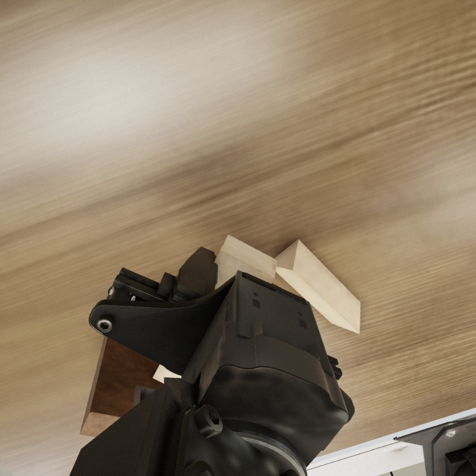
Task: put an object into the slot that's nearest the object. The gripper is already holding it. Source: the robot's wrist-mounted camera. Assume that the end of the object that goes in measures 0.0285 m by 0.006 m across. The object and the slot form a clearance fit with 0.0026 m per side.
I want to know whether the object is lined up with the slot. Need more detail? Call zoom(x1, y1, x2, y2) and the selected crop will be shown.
zoom(30, 206, 300, 476)
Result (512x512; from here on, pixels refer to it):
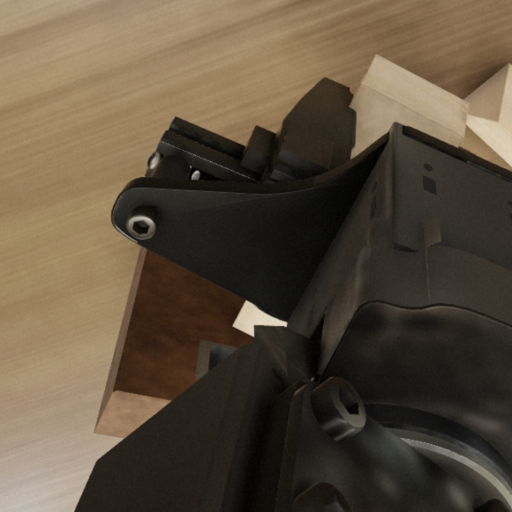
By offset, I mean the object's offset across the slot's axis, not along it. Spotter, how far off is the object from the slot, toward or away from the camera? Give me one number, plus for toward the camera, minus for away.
+3 mm
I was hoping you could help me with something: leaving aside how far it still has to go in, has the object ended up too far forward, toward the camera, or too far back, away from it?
forward
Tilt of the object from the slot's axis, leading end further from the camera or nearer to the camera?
Nearer
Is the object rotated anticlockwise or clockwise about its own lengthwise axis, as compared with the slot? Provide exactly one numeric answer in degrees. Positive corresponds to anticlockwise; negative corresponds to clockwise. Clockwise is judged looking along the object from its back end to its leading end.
-18
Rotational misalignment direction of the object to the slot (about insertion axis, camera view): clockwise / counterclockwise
clockwise
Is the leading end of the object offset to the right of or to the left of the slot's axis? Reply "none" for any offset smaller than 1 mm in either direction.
none
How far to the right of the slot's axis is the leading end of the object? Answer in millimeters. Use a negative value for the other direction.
0
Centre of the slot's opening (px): (262, 371)
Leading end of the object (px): (276, 345)
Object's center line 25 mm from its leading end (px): (311, 283)
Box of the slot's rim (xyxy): [207, 344, 313, 397]
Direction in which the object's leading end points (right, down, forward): [-0.45, 0.83, 0.33]
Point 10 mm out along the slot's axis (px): (274, 350)
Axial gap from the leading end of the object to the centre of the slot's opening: 15 mm
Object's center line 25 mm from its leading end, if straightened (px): (310, 286)
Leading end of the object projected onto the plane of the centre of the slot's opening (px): (257, 377)
